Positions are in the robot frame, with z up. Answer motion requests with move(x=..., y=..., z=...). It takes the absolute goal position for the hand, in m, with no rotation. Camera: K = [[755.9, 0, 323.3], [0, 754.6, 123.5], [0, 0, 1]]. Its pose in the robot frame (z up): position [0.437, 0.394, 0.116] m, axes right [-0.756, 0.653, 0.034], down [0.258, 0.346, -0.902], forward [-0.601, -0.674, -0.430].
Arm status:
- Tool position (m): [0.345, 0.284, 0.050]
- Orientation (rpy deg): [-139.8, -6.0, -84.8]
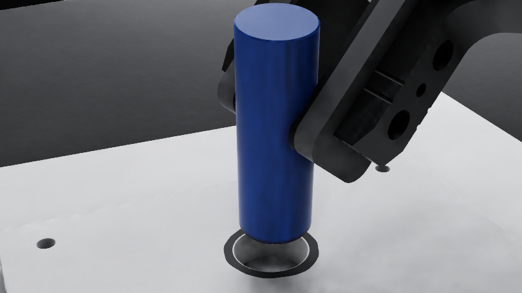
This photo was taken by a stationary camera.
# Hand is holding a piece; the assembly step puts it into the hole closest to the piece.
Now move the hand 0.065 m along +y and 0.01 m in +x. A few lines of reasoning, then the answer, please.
Now at [0.345, 0.284, 0.050]
Move by [0.010, 0.065, 0.000]
x: 0.345 + 0.010 = 0.355
y: 0.284 + 0.065 = 0.349
z: 0.050 + 0.000 = 0.050
Final answer: move(x=0.355, y=0.349, z=0.050)
